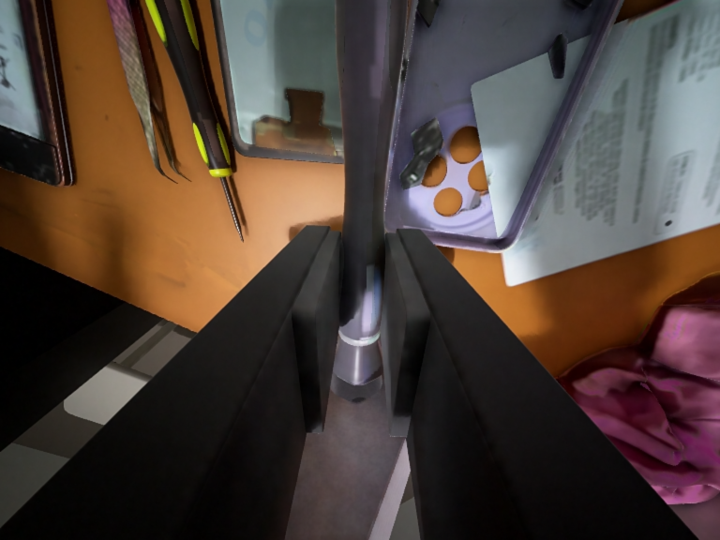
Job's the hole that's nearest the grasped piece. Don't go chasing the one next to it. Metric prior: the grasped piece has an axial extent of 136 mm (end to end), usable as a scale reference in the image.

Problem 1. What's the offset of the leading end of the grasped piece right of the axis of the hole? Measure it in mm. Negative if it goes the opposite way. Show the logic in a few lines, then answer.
Leading end at (358, 365), hole at (356, 376)
Gap along the axis ≈ 8.3 mm
Pushed straight in, it lands at (359, 381)
Its miss has a component of 2.8 px right
Scale that way ≈ 2.78 px/mm
Offset = 2.8 / 2.78 = 1.0 mm
=> 1.0

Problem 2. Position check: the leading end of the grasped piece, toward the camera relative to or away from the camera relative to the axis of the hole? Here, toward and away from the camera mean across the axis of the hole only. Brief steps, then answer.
Leading end at (358, 365), hole at (356, 376)
Gap along the axis ≈ 8.3 mm
Pushed straight in, it lands at (359, 381)
Its miss has a component of 5.3 px toward the camera
Scale that way ≈ 2.4 px/mm
Offset = 5.3 / 2.4 = 2.2 mm
=> toward
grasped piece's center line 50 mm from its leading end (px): (363, 219)
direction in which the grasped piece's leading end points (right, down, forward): [-0.03, 0.90, 0.44]
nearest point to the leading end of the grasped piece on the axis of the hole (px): (354, 360)
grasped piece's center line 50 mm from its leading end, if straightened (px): (346, 219)
